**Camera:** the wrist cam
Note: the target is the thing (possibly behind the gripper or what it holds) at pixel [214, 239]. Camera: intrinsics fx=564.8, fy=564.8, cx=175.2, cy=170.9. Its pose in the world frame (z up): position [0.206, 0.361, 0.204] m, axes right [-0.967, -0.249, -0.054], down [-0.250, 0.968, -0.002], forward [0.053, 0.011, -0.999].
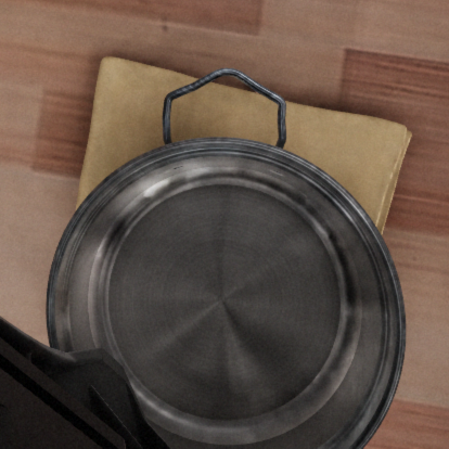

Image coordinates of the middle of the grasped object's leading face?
(221, 298)

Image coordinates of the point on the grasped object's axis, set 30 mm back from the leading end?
(219, 311)

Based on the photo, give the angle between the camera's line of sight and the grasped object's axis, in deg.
7°

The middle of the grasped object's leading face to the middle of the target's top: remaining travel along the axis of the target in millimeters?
Unclear when looking along the axis: roughly 0 to 16 mm. A side view would help.

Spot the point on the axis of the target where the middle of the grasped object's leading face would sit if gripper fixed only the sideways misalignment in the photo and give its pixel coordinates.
(215, 241)

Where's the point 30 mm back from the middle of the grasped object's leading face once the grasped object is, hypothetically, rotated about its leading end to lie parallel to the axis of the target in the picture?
(224, 322)

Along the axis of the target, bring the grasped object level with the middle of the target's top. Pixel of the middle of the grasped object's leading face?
(220, 293)

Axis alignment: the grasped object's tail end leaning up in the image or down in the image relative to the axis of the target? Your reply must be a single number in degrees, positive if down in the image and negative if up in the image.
-6

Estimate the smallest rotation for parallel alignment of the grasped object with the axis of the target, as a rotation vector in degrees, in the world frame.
[-5, -4, 0]

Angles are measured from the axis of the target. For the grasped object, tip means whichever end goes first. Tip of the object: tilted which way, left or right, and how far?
3° to the right

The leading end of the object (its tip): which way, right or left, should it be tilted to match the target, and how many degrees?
Left, 3°

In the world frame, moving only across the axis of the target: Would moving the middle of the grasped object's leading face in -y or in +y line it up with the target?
-y

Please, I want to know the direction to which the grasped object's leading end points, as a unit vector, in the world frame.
[-0.07, 0.08, -0.99]

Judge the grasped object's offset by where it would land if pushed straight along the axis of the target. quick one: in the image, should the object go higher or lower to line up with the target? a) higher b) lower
a

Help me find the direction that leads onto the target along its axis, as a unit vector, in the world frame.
[0.00, 0.00, -1.00]
